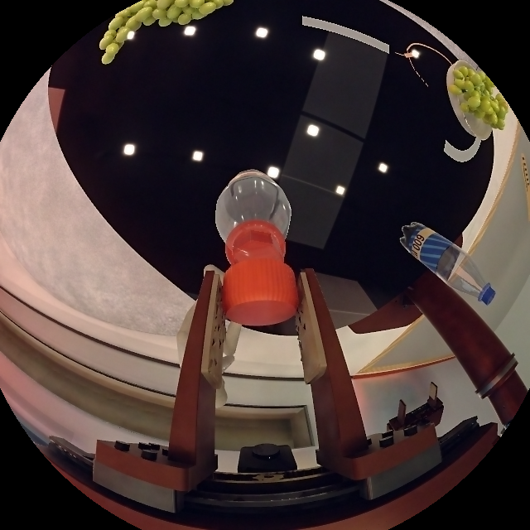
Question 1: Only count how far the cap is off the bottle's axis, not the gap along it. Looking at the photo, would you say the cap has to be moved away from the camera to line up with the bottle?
No

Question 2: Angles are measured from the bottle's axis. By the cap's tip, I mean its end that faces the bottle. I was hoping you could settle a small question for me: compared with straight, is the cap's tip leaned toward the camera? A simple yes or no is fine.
Yes

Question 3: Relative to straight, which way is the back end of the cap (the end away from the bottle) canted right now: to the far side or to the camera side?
Far side
